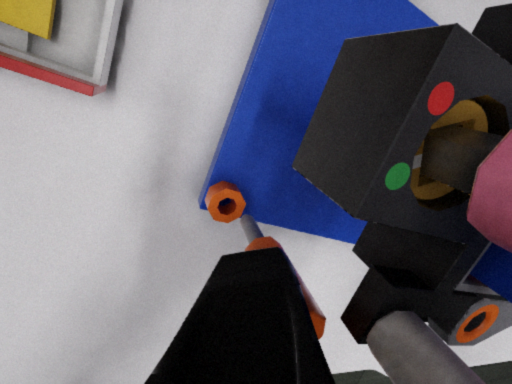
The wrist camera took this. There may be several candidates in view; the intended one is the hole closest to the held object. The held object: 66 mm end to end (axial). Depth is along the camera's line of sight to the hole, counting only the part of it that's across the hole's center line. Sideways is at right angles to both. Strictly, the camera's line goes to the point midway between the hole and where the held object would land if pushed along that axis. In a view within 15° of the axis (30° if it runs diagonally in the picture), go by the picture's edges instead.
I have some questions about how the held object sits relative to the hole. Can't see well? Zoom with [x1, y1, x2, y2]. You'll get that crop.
[200, 160, 300, 260]
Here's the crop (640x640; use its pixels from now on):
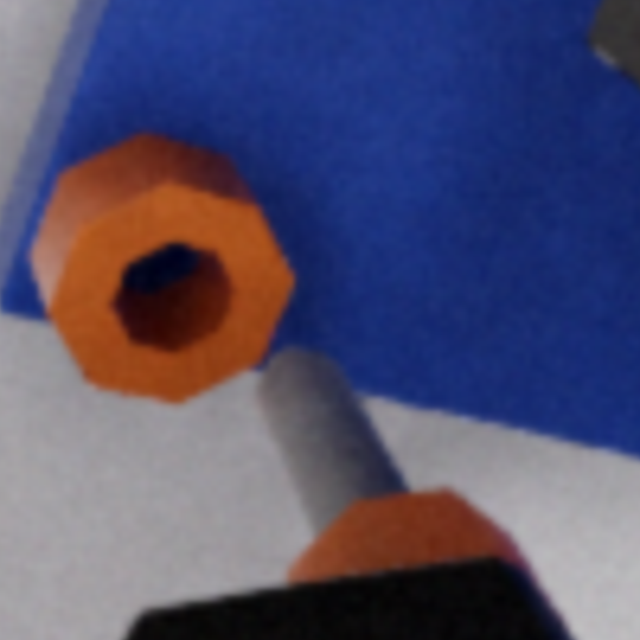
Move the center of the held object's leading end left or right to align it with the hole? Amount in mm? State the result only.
left, 5.8 mm
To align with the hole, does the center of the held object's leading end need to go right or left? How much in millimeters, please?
left, 5.8 mm
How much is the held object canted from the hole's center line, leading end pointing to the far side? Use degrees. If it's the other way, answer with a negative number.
0.7
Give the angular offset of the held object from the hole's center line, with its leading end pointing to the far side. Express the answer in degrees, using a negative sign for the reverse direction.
0.7
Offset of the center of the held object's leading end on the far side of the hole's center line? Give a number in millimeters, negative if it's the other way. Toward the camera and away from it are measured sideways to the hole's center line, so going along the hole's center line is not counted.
-2.5
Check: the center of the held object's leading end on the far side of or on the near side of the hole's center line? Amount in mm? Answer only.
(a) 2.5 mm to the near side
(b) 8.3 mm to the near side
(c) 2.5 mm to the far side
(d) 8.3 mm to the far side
a
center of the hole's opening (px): (173,297)
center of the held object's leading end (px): (288,366)
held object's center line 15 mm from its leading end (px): (340,473)
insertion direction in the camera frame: [-0.29, -0.40, 0.87]
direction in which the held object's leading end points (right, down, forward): [-0.27, -0.39, 0.88]
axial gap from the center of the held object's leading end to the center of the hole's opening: 21.6 mm
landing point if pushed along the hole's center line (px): (224,245)
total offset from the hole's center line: 6.3 mm
